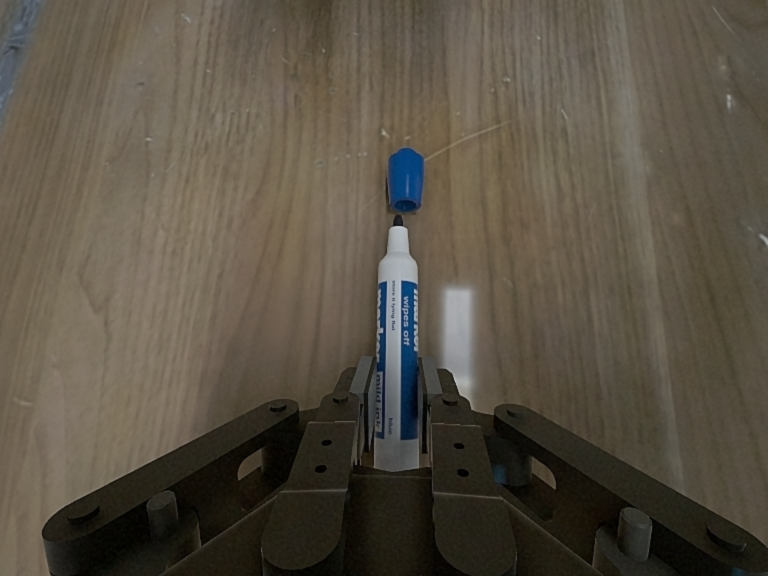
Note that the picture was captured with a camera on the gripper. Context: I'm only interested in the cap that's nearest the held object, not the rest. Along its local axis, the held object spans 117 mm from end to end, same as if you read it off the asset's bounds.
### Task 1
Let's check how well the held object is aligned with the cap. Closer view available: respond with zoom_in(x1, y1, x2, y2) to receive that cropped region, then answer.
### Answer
zoom_in(350, 180, 450, 280)
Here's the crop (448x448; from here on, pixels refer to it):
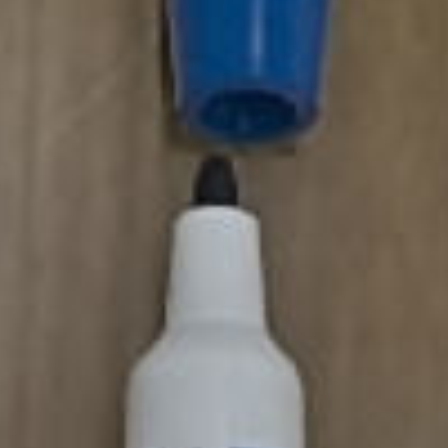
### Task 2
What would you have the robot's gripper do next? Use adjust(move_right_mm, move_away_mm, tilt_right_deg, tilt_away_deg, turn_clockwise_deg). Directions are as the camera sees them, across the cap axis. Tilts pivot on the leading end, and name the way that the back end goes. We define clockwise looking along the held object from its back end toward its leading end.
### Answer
adjust(3.8, -2.6, -1, 1, 0)
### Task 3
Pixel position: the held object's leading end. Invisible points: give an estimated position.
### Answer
(211, 150)
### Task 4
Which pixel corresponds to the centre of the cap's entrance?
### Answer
(248, 115)
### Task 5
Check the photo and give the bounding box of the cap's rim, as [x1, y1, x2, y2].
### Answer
[199, 92, 298, 137]
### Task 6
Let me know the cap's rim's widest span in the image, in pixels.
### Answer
99 px
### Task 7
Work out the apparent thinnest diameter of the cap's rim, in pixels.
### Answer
45 px
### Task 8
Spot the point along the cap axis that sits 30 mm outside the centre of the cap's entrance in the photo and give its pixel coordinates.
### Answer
(243, 384)
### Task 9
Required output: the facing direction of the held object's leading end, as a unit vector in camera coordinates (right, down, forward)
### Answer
[0.02, -0.97, 0.25]
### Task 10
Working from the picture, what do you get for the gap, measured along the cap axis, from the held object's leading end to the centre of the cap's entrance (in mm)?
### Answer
3 mm
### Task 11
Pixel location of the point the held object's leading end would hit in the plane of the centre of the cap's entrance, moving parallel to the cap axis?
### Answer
(212, 125)
